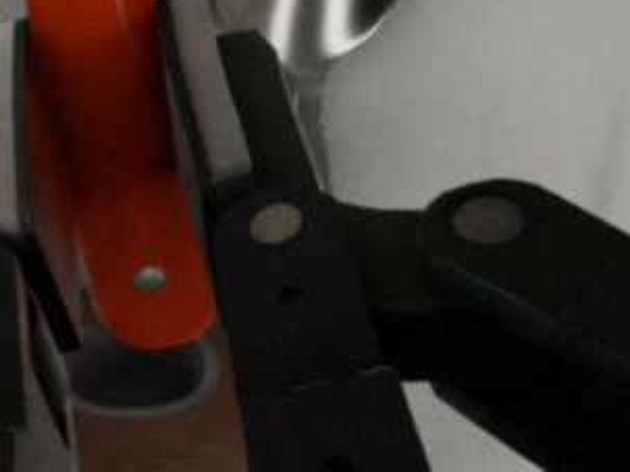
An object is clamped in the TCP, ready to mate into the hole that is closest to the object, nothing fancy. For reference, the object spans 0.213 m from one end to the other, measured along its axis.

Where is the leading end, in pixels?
(167, 336)
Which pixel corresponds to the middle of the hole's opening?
(133, 365)
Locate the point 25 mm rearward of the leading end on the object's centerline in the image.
(136, 206)
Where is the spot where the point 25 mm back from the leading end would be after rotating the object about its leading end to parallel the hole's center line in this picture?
(172, 233)
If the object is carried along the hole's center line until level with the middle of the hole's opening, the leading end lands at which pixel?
(164, 390)
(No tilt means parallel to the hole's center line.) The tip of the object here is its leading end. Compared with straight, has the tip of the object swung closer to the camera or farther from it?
closer
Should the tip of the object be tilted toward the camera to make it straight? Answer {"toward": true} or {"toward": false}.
{"toward": false}
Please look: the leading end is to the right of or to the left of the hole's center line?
right
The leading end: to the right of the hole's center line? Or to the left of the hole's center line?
right
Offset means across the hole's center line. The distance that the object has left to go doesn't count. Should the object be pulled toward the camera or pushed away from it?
pushed
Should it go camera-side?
No.
